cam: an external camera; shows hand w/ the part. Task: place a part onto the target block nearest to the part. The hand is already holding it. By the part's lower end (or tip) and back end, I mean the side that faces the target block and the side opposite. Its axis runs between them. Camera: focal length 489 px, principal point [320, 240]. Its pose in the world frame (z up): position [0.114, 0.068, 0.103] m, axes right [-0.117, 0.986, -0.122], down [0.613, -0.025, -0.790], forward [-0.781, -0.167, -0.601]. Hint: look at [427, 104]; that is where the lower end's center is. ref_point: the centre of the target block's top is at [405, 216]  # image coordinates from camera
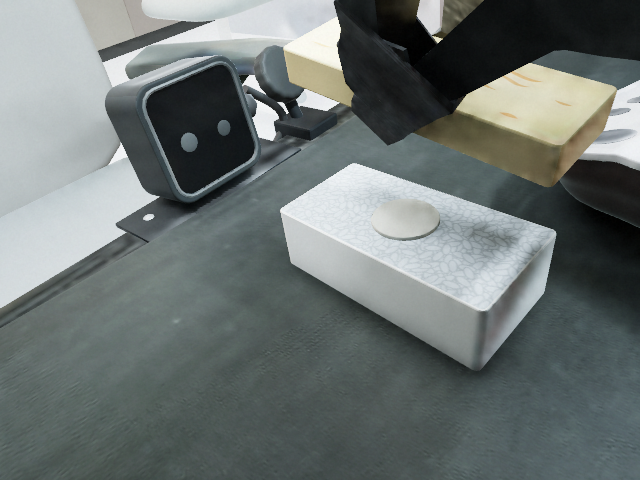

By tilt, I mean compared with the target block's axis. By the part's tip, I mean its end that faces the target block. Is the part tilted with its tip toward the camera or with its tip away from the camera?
It's tilted 9° with its tip away from the camera.

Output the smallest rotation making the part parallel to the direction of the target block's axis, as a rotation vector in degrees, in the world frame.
[2, -9, 0]

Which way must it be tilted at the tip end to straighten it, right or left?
right

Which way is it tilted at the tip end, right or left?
left

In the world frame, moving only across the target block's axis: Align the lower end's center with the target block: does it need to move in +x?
Yes

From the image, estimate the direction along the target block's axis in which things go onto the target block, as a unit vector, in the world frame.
[0.00, 0.00, -1.00]

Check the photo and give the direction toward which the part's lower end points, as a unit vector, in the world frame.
[-0.16, -0.03, -0.99]

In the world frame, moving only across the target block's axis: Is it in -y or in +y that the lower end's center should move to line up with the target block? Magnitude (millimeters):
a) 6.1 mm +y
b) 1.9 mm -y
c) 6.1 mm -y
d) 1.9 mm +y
c

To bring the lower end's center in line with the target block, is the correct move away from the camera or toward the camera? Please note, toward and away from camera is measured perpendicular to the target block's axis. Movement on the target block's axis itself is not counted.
Toward

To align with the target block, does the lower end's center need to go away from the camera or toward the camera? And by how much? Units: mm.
Toward, 5.5 mm

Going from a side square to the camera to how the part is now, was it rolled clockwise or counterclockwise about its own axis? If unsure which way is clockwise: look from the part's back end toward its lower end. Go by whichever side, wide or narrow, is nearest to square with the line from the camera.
Clockwise
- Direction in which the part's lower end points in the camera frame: [0.11, 0.68, 0.72]
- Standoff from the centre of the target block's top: 30.0 mm
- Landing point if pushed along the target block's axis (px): [426, 205]
